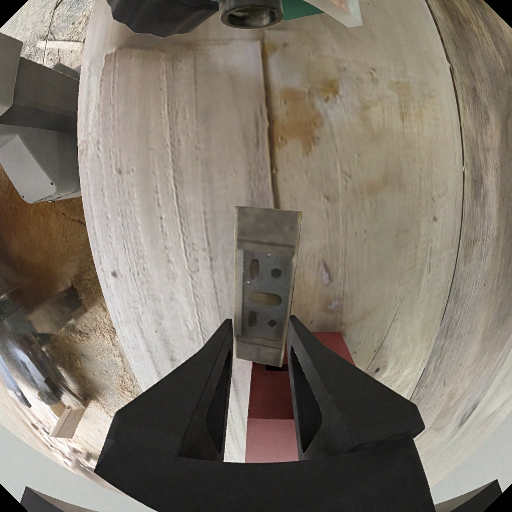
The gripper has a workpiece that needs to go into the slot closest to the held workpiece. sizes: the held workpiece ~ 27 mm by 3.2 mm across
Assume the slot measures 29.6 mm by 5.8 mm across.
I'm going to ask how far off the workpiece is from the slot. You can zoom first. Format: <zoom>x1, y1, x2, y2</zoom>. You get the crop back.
<zoom>170, 150, 400, 380</zoom>
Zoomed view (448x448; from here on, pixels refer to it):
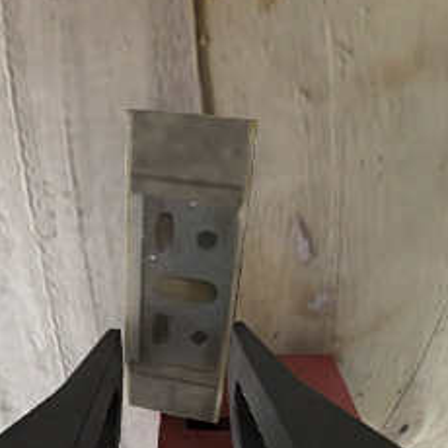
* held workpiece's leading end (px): (171, 411)
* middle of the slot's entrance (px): (238, 424)
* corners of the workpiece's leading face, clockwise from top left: (127, 397), (219, 415), (217, 423), (124, 404)
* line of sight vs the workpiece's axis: 44 degrees
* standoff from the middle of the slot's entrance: 1.4 mm
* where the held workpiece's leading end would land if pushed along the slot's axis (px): (171, 414)

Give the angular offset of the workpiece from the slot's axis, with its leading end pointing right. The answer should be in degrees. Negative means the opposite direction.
0

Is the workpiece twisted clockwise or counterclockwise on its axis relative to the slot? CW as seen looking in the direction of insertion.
clockwise

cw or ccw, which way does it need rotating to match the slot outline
ccw

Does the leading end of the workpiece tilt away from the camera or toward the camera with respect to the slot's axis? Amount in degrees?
away, 4 degrees

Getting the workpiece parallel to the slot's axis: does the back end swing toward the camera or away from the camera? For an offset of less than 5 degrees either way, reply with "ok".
ok

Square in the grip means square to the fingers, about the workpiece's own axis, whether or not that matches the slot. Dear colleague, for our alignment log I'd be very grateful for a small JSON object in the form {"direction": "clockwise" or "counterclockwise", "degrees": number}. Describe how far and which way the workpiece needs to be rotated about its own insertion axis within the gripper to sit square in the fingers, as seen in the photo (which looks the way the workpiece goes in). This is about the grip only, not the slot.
{"direction": "counterclockwise", "degrees": 14}

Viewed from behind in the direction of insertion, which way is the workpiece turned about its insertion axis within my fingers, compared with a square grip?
Clockwise
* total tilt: 4 degrees
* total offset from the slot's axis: 19.3 mm
